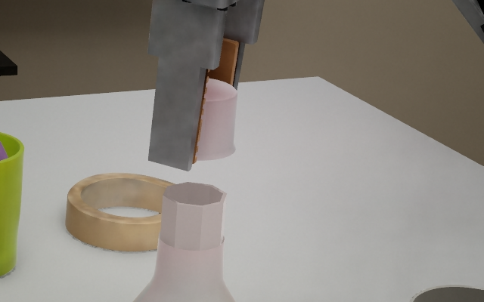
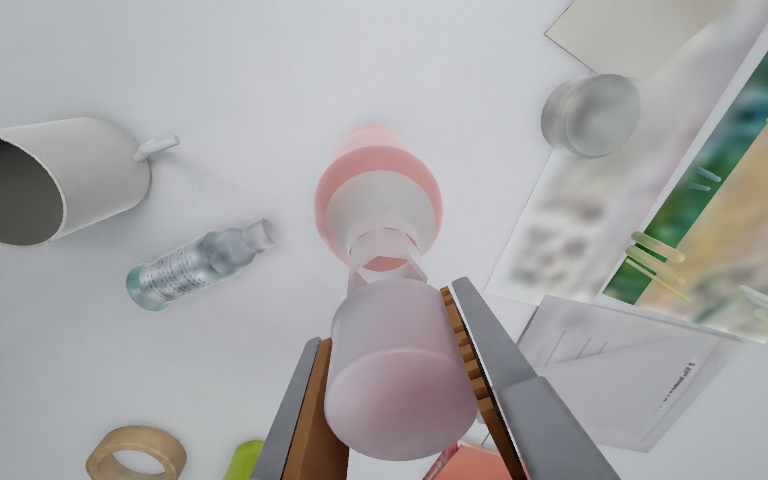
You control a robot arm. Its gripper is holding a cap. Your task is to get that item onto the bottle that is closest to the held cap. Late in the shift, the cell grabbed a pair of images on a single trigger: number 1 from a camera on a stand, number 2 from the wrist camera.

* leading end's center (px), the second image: [395, 334]

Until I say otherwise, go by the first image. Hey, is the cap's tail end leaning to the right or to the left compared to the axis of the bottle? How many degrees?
0 deg

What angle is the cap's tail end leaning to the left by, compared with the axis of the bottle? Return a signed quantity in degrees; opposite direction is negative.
0
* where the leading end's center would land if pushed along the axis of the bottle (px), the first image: [189, 193]
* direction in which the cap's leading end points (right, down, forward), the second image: [-0.03, -0.40, 0.92]
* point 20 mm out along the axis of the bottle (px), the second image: [391, 331]

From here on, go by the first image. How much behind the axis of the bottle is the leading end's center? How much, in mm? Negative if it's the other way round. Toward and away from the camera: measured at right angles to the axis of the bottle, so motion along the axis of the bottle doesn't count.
0.5
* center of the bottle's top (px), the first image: [194, 194]
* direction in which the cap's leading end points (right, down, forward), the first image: [-0.08, 0.94, 0.33]
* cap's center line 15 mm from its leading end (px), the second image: [400, 381]
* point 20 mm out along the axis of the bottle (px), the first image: [198, 144]
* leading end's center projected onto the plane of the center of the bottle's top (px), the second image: [390, 293]
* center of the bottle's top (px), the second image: [387, 288]
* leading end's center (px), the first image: [192, 145]
